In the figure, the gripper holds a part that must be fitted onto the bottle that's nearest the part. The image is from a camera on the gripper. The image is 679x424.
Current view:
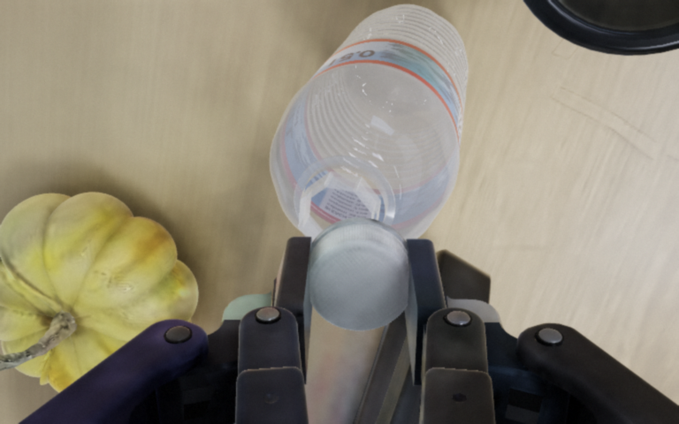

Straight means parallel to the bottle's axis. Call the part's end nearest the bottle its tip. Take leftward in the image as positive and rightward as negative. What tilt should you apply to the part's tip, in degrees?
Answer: -10°
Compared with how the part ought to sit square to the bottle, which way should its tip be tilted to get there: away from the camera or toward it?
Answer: Toward it
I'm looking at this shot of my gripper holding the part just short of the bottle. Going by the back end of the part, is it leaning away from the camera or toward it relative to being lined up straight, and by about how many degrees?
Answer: Toward the camera, 4°
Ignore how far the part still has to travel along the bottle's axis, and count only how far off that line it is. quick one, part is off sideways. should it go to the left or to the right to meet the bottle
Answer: to the left
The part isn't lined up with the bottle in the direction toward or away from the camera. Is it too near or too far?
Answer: Too far
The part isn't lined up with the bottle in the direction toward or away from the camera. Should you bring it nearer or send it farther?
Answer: Nearer
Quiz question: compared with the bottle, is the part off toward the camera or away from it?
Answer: Away from it
